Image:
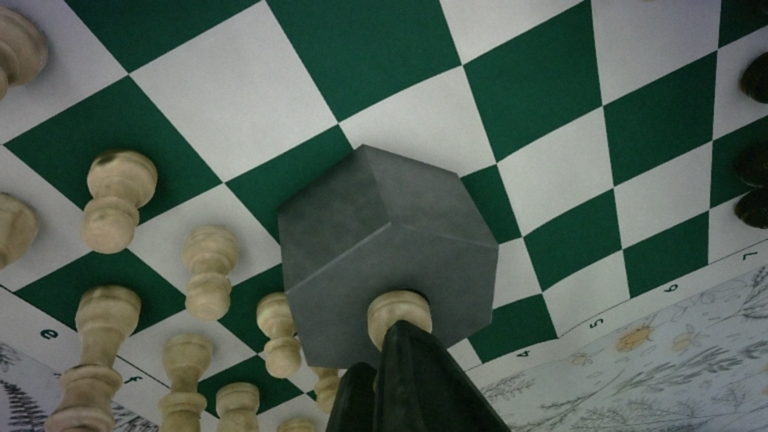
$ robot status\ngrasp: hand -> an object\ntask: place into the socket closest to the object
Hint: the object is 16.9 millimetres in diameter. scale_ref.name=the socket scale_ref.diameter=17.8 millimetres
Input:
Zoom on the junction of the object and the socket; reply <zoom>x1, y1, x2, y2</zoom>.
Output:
<zoom>330, 240, 460, 370</zoom>
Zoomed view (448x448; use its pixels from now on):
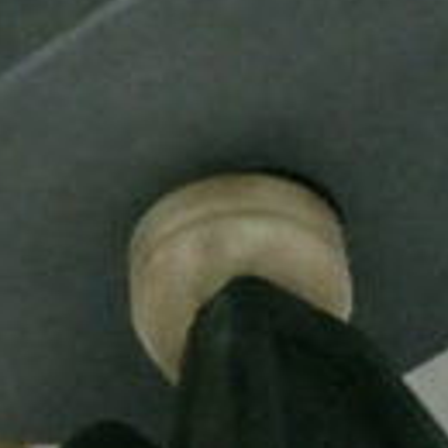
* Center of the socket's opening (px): (237, 244)
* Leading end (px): (235, 248)
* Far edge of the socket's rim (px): (256, 307)
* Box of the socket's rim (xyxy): [129, 168, 342, 315]
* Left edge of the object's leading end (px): (132, 269)
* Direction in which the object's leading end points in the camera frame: [-0.05, -0.57, 0.82]
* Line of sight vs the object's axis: 46.1°
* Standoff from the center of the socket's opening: 2.2 mm
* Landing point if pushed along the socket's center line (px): (229, 226)
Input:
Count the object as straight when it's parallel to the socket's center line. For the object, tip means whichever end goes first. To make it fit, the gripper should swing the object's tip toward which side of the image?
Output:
Left
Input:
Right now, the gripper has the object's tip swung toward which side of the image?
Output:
Right
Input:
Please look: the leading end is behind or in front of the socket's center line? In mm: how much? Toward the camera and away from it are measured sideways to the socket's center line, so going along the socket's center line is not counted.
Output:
2.5 mm in front
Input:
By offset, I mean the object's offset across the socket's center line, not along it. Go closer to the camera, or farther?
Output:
Farther.
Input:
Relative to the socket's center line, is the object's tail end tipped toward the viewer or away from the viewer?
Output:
Toward
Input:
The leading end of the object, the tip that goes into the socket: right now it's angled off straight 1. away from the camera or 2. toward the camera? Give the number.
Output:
1
